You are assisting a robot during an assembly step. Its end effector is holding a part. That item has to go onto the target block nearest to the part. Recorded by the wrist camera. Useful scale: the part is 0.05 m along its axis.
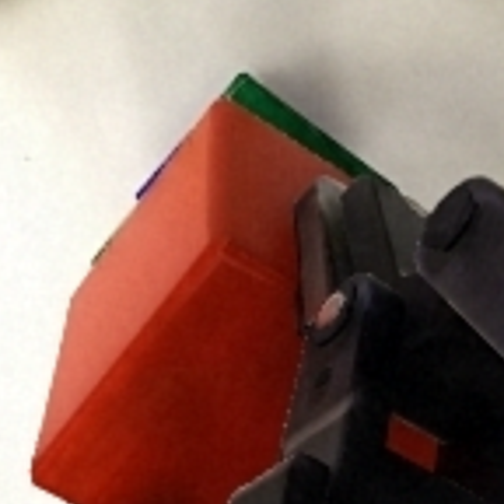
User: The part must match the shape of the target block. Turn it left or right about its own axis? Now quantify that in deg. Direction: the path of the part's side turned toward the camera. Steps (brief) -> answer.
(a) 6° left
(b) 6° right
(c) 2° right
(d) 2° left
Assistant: Across its leading end, its midline runs from (137, 200) to (365, 335)
Matched to the target block, that would run from (146, 190) to (356, 344)
So it's rolled about 6° left
Answer: b
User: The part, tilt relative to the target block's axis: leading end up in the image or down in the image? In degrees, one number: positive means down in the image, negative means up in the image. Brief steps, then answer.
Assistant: Leading end at (255, 271)
50 mm back along its center line: (262, 455)
If it were straight, that would be at (264, 340)
The difference has a component of 122.0 px down in the image
At about 7.05 px/mm, that's 122.0 / 7.05 = 17.3 mm
Its tail end leans asin(17.3 / 50) = 20° that way, so its leading end points up in the image
Answer: -20
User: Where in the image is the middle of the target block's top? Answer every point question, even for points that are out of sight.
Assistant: (263, 254)
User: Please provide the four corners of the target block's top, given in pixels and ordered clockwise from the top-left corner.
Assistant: (248, 75), (440, 239), (278, 423), (86, 265)
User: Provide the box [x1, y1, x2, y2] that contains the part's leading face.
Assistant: [65, 89, 450, 422]
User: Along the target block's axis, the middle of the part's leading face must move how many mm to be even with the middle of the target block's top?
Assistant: Unclear from nearly end-on: about 13 to 35 mm. A side view would help.
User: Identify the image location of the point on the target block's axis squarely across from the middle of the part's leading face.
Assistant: (267, 271)
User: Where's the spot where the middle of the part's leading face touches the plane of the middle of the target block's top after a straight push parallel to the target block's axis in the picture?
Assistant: (253, 254)
